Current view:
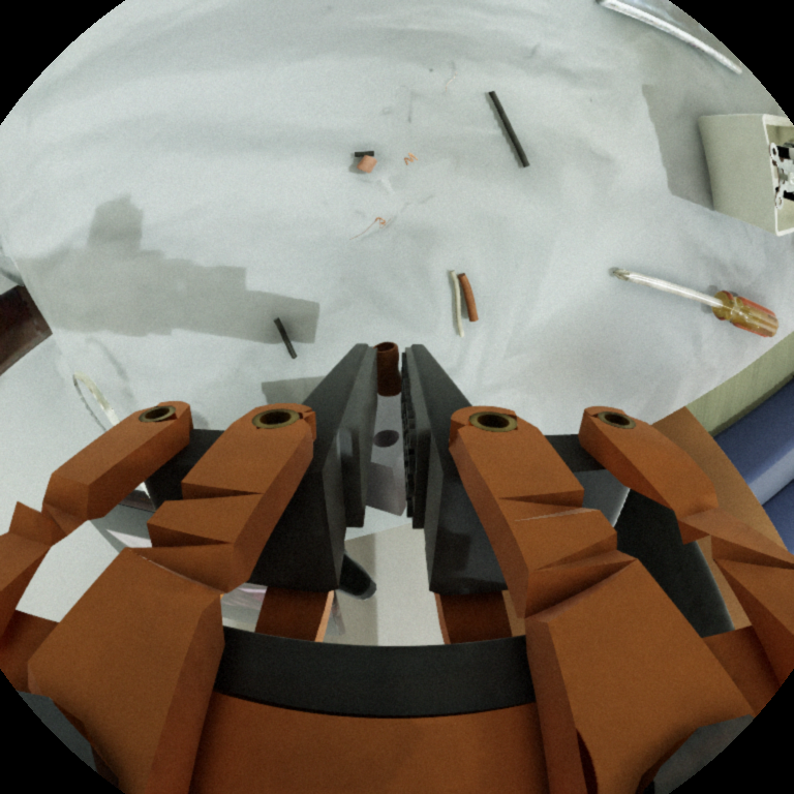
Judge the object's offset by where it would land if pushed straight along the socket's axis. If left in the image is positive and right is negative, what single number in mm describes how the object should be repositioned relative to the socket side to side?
+4.4 mm
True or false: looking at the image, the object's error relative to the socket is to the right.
True
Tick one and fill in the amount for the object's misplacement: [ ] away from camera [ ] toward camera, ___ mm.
Toward camera, 4.5 mm
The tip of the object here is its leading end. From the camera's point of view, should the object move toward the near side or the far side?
Toward the far side.
